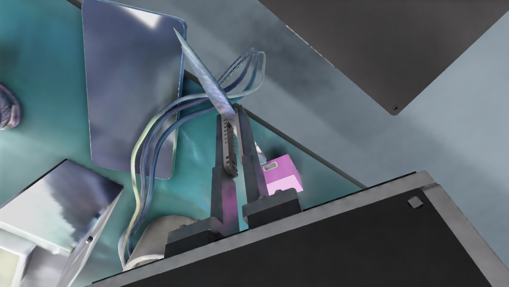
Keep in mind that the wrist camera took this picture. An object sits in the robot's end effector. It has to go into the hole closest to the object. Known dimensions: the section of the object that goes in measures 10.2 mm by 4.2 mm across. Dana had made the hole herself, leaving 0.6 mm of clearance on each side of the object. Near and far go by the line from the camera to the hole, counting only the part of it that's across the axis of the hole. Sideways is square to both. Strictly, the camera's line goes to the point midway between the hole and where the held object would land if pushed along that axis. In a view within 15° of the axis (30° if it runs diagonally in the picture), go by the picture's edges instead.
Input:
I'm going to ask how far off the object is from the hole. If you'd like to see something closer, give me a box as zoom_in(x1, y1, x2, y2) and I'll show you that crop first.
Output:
zoom_in(220, 130, 320, 230)
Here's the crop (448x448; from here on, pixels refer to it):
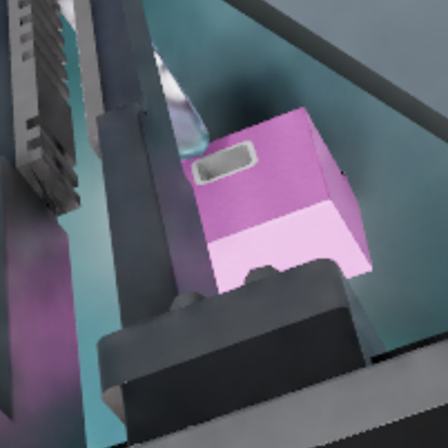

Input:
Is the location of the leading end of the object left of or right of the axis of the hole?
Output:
left

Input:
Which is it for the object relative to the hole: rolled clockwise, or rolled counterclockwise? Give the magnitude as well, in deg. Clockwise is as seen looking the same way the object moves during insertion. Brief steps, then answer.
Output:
Across its leading end, its midline runs from [176, 158] to [210, 145]
Matched to the hole, that would run from [176, 158] to [210, 145]
So it's rolled about 0°
Answer: 0°

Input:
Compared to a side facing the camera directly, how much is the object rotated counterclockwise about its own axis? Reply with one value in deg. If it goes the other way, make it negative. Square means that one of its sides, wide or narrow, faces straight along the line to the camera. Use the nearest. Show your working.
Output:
Across its leading end, its midline runs from [176, 158] to [210, 145]
Square to the camera, that would run from [178, 162] to [209, 141]
So it's rolled about 19° clockwise
Answer: -19

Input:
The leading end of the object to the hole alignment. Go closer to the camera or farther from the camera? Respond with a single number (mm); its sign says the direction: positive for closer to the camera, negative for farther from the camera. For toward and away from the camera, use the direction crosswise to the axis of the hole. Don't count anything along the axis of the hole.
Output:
5.3

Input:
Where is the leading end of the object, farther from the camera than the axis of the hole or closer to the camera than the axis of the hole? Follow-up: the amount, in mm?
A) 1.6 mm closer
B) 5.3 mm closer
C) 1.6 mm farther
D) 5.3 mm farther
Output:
D

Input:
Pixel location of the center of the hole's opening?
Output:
[223, 163]

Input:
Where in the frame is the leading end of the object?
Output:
[193, 152]

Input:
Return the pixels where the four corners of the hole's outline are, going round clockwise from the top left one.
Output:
[196, 162], [247, 142], [252, 163], [200, 183]

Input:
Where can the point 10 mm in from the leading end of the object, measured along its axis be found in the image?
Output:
[174, 124]

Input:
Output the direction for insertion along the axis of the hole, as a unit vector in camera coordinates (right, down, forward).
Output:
[0.40, 0.57, 0.71]

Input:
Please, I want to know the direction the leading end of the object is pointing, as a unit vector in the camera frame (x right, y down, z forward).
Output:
[0.40, 0.60, 0.69]

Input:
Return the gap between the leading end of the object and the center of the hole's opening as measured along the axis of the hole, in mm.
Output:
1.9 mm

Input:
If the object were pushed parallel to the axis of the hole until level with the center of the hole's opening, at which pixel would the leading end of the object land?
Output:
[197, 156]

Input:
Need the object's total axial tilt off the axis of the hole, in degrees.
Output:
2°
